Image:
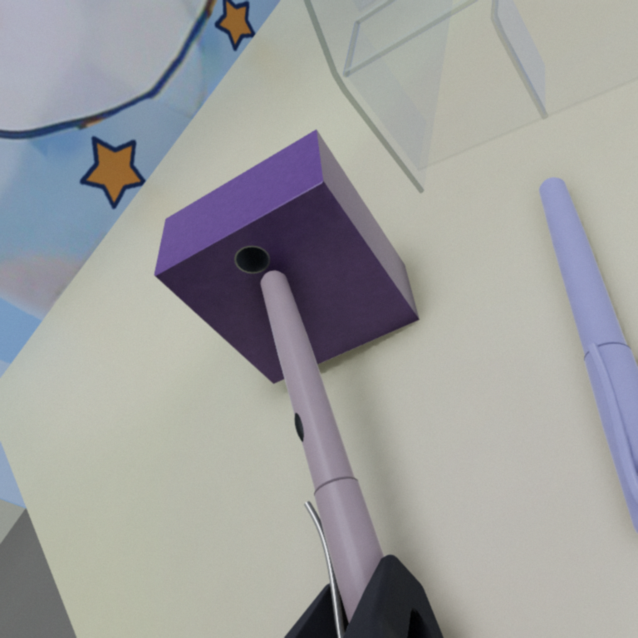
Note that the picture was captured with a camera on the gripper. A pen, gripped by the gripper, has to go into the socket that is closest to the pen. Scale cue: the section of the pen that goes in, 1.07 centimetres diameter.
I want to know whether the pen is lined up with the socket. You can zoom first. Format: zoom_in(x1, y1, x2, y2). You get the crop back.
zoom_in(150, 200, 300, 350)
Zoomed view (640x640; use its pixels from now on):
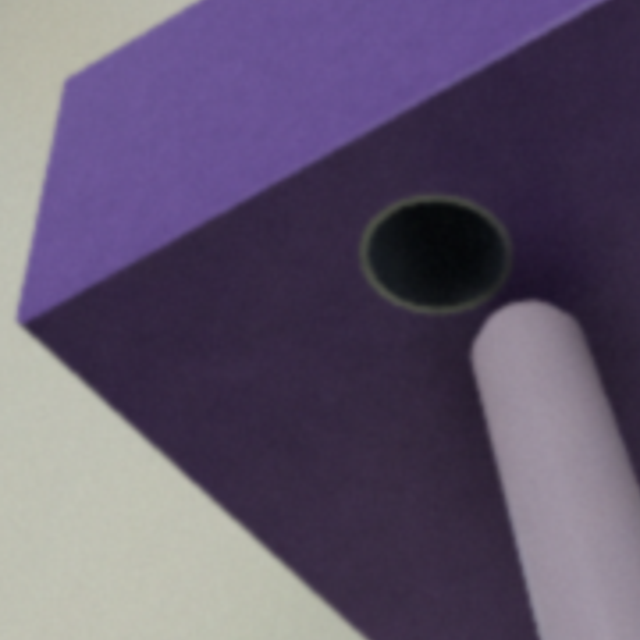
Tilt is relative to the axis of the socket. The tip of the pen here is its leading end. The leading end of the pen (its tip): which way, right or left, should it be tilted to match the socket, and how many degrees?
Right, 12°
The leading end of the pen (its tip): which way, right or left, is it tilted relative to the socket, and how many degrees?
Left, 12°
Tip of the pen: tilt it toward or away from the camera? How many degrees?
Away, 5°
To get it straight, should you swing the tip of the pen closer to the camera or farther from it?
farther
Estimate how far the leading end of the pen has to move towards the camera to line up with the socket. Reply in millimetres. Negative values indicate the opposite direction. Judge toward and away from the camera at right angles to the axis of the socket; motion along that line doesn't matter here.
6
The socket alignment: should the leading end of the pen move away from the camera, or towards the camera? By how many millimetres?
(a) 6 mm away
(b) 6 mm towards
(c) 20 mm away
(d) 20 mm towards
b
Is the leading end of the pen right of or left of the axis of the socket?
right
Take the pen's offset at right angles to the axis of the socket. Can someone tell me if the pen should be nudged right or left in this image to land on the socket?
It should be nudged left.
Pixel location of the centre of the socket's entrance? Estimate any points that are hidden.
(436, 255)
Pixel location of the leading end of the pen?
(522, 331)
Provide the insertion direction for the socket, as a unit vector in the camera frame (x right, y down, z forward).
[-0.07, -0.71, 0.70]
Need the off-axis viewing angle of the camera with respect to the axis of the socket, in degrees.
39
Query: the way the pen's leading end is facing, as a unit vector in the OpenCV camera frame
[-0.26, -0.75, 0.60]
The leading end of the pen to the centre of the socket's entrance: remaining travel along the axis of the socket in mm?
3 mm
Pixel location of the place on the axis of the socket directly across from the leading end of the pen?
(436, 278)
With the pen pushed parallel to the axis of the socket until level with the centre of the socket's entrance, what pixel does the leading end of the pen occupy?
(522, 308)
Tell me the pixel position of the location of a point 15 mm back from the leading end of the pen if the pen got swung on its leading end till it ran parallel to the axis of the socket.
(524, 449)
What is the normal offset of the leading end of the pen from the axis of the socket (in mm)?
10
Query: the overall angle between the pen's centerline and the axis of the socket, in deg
13
